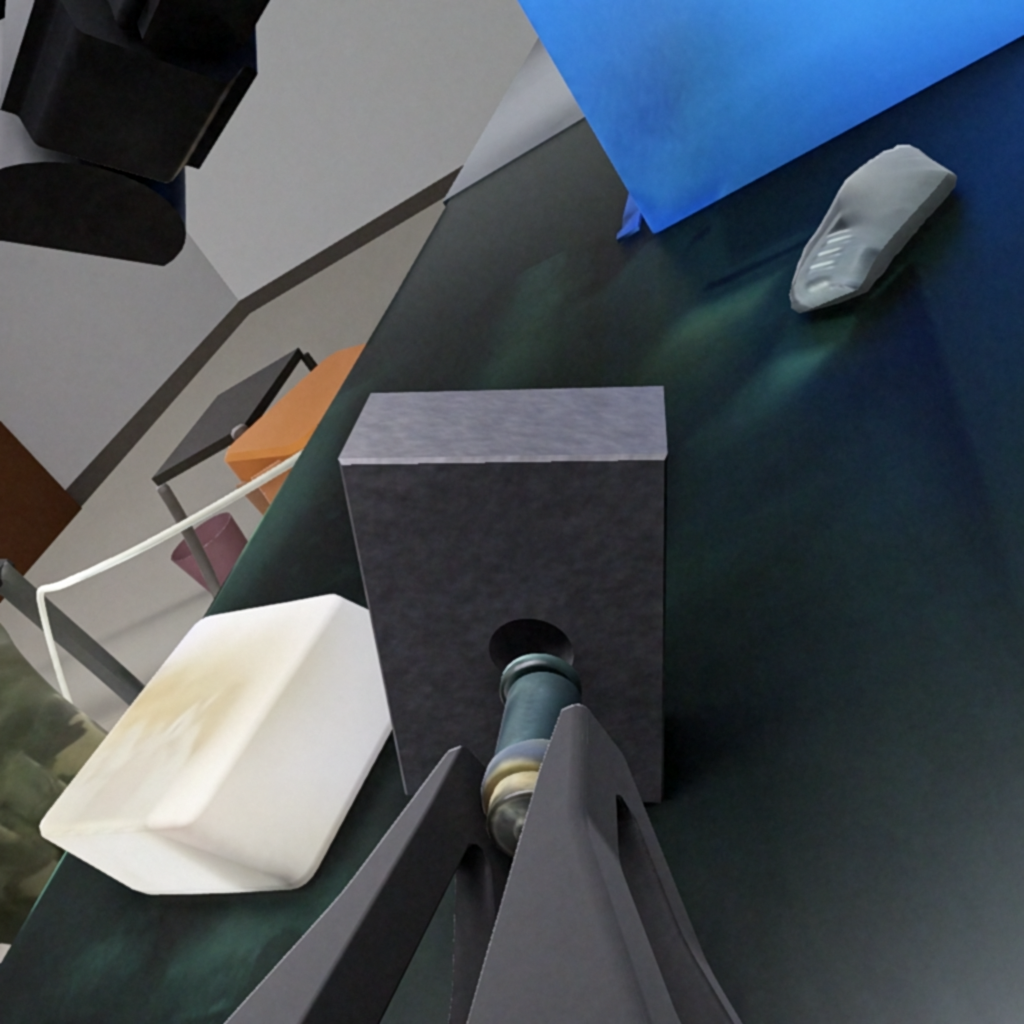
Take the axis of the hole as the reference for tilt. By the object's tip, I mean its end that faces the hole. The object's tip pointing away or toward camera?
away
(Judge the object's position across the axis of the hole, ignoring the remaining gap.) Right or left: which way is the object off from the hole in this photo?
It's off to the right.
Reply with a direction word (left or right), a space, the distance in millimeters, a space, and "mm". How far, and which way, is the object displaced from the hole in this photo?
right 2.6 mm
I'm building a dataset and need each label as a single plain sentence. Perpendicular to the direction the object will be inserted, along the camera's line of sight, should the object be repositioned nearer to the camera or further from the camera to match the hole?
It should be repositioned further from the camera.
